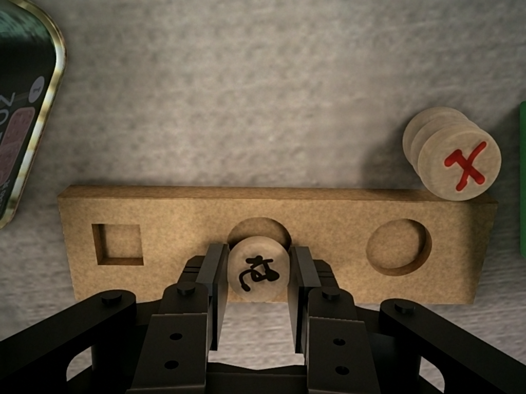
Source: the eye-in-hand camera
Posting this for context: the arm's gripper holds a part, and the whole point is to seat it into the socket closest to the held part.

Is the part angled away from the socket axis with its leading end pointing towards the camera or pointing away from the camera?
Away

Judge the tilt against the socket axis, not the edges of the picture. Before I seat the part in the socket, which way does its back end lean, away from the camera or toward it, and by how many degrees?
Toward the camera, by 9 degrees.

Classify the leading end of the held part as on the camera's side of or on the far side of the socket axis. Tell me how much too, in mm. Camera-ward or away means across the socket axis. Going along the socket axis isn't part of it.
7 mm to the far side

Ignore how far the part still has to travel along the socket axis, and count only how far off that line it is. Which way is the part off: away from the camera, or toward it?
away

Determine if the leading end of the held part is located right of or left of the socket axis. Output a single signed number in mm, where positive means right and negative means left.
0

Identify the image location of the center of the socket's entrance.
(259, 246)

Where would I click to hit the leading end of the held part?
(258, 263)

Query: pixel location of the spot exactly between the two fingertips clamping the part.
(258, 276)

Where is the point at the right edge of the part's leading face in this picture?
(288, 263)

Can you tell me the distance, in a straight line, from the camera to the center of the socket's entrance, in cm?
16.4 cm

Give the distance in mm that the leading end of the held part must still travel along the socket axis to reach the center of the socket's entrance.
2 mm

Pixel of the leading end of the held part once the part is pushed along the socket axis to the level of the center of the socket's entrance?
(258, 261)
